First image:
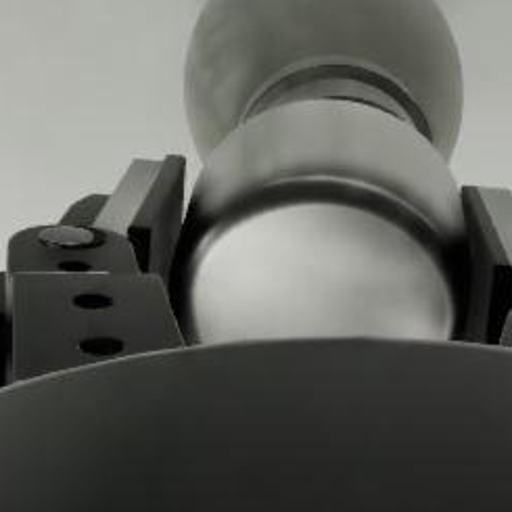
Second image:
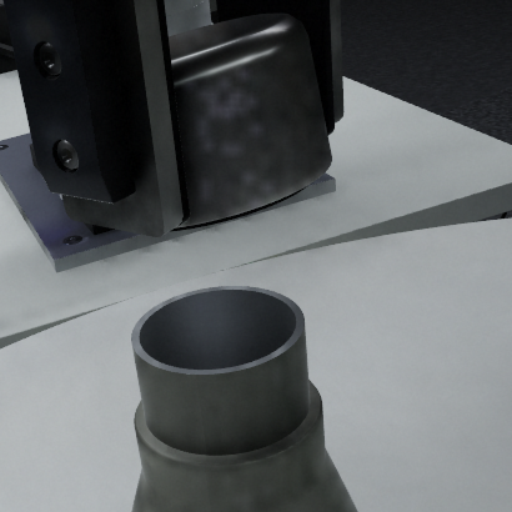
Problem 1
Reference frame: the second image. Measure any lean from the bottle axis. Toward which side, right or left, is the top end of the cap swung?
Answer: left
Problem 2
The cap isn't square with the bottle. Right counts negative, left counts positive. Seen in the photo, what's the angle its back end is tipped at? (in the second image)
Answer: 7°
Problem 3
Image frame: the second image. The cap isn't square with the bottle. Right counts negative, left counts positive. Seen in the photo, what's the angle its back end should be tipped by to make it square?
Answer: -7°
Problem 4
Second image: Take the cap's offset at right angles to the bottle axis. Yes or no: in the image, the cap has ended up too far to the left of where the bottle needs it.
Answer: No
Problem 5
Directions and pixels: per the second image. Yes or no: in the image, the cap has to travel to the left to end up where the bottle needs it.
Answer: Yes
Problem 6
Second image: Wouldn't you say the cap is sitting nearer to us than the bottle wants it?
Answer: No
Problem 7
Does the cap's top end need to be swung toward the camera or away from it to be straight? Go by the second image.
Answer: The top end needs to be swung toward the camera.
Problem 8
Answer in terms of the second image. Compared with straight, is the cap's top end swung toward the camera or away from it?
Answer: The top end is swung away from the camera.
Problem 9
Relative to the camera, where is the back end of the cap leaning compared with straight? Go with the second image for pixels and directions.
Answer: Away from the camera
